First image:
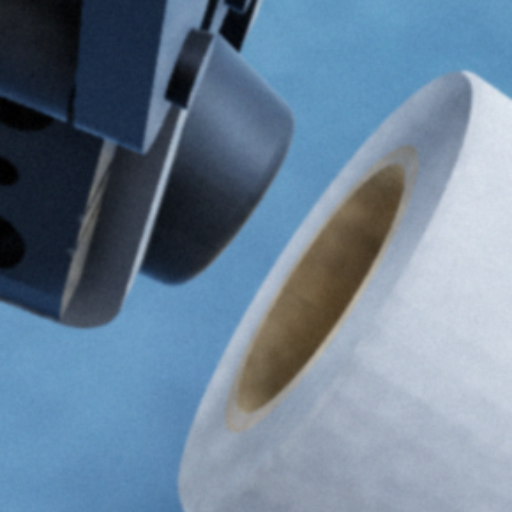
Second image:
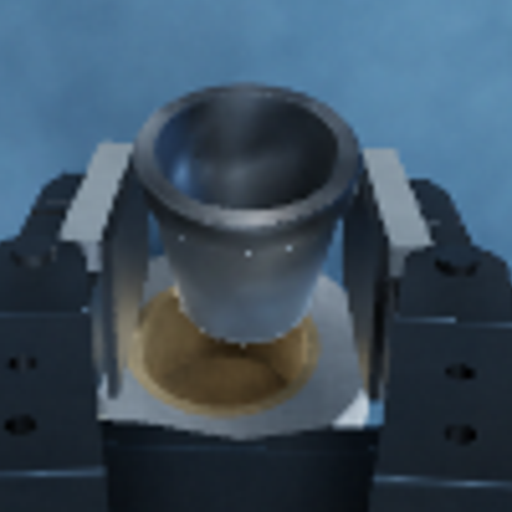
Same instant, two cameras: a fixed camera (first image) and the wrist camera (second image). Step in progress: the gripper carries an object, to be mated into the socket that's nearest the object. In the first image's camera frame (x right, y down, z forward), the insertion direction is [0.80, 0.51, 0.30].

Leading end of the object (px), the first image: [236, 202]
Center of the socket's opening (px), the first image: [319, 287]
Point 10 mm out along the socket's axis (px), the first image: [231, 231]
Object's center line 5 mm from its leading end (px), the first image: [193, 172]
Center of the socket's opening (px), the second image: [222, 343]
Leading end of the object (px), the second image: [245, 298]
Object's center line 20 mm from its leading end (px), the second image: [246, 206]
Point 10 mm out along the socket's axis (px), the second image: [222, 300]
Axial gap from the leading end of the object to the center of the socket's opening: 11 mm
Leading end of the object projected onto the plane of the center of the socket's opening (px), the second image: [244, 343]
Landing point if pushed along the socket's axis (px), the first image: [328, 262]

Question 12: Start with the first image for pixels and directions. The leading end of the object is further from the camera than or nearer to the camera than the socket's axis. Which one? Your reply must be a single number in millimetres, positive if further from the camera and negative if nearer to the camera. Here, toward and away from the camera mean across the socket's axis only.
3

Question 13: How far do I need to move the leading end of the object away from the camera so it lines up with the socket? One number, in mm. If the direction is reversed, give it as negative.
-3

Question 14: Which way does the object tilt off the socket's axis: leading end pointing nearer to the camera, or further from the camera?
Further

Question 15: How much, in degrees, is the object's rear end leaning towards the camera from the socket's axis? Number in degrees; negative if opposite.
2

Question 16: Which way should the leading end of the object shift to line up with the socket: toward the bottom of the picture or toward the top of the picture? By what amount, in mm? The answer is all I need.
3 mm down

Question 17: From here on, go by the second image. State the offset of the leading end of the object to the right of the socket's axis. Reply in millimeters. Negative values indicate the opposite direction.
4

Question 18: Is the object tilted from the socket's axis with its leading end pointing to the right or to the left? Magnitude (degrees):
0°

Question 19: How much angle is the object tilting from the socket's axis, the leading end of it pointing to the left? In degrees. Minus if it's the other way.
0
